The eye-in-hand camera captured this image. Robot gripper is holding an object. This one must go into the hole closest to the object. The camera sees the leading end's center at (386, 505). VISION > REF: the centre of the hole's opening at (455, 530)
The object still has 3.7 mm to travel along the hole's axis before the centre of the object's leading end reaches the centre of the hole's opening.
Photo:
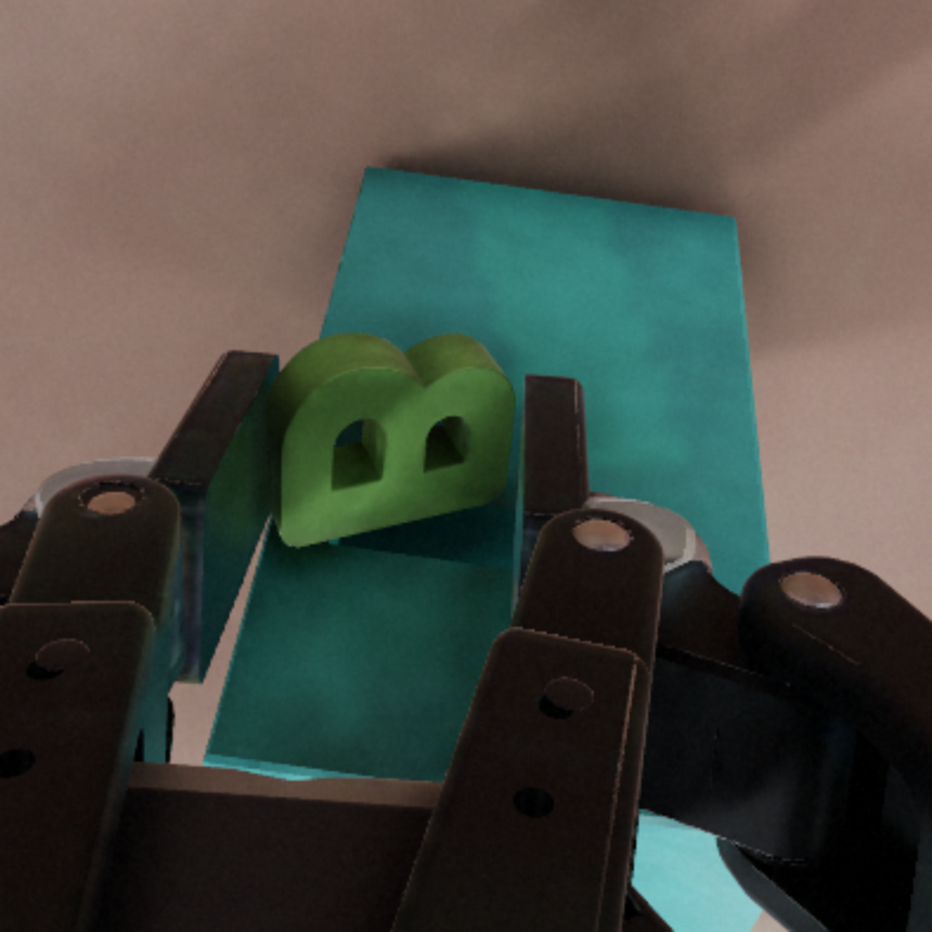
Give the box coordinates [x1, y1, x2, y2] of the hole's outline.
[328, 485, 576, 578]
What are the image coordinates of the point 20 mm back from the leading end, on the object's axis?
(397, 376)
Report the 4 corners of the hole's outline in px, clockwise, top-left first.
(341, 485), (576, 518), (573, 578), (328, 543)
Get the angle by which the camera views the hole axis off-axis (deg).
34°
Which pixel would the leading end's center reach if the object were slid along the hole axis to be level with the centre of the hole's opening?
(384, 522)
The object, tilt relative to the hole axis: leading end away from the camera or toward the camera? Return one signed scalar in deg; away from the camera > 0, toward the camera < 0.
-15
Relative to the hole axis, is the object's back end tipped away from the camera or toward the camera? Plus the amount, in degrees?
Away, 15°
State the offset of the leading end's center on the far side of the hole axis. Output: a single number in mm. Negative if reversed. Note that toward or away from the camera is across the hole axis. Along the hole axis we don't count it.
0.2
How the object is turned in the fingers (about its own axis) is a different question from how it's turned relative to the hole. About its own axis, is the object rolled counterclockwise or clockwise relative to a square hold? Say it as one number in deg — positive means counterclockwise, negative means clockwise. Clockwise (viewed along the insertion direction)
27
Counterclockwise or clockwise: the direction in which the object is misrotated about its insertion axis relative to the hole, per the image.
counterclockwise
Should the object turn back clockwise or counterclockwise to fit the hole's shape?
clockwise
